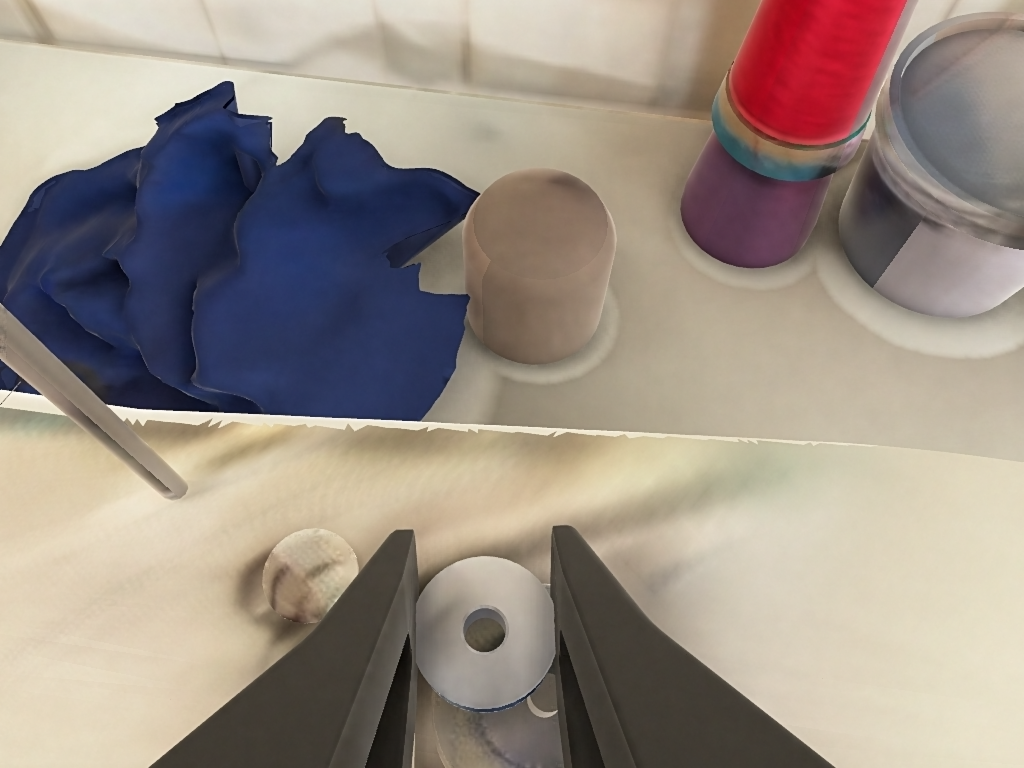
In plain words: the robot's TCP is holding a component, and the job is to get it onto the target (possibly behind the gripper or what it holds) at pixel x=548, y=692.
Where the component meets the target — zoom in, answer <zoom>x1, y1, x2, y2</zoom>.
<zoom>370, 528, 610, 768</zoom>
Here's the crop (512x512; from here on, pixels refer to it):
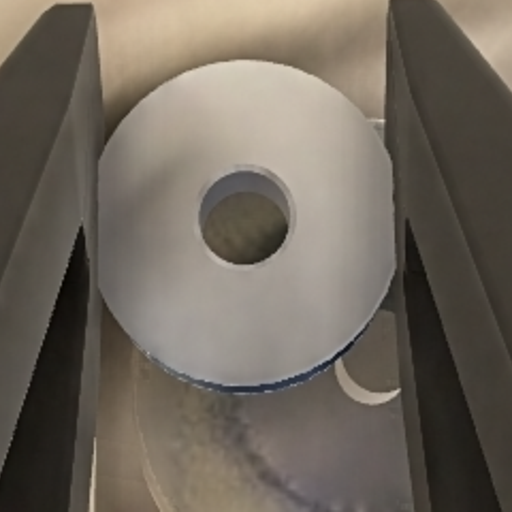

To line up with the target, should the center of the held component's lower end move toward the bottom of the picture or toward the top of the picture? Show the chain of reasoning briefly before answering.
Leading end at [246, 235], target at [379, 351]
Gap along the axis ≈ 3.4 mm
Pushed straight on, it lands at [246, 242]
Its miss has a component of 108.5 px toward the top of the picture
Scale that way ≈ 14.63 px/mm
Offset = 108.5 / 14.63 = 7.4 mm
Answer: Down

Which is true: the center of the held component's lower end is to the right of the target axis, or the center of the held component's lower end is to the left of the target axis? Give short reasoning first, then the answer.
Leading end at [246, 235], target at [379, 351]
Gap along the axis ≈ 3.4 mm
Pushed straight on, it lands at [246, 242]
Its miss has a component of 133.0 px to the left
Scale that way ≈ 14.0 px/mm
Offset = 133.0 / 14.0 = 9.5 mm
Answer: Left
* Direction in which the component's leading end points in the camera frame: [-0.02, 0.41, 0.91]
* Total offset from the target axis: 12.1 mm
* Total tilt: 0°
